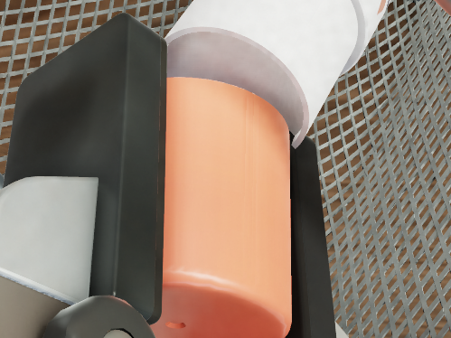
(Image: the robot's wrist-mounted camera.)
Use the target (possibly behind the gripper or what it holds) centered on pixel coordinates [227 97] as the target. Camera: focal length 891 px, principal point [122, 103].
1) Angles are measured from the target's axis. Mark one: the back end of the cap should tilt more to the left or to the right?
left
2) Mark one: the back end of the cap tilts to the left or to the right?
right
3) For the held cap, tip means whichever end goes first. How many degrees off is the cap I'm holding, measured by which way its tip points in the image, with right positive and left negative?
-26°
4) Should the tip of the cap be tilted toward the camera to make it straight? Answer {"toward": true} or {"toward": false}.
{"toward": false}
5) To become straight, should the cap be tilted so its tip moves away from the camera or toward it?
It should be tilted so its tip moves away from the camera.
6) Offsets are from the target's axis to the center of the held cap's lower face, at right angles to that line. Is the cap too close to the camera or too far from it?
Too far
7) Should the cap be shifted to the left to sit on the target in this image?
No
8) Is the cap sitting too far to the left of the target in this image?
Yes
